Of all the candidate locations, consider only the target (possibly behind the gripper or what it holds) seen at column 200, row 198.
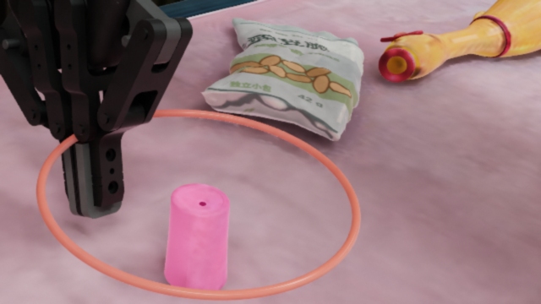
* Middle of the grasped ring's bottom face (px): [202, 193]
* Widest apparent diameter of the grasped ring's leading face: 324 px
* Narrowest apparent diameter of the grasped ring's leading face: 184 px
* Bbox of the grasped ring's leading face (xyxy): [36, 114, 359, 302]
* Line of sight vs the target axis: 58°
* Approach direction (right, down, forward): [-0.17, 0.86, 0.48]
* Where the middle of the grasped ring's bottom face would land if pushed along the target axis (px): [200, 208]
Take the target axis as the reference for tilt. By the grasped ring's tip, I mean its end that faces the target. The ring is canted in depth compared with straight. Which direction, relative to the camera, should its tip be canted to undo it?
Toward the camera
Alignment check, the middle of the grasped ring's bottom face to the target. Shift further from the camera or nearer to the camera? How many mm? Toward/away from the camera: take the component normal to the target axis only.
8 mm further
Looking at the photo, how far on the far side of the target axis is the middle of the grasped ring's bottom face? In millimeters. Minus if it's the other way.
-8
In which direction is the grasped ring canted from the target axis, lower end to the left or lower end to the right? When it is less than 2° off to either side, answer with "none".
none
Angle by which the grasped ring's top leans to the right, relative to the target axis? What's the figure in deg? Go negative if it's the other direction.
-1
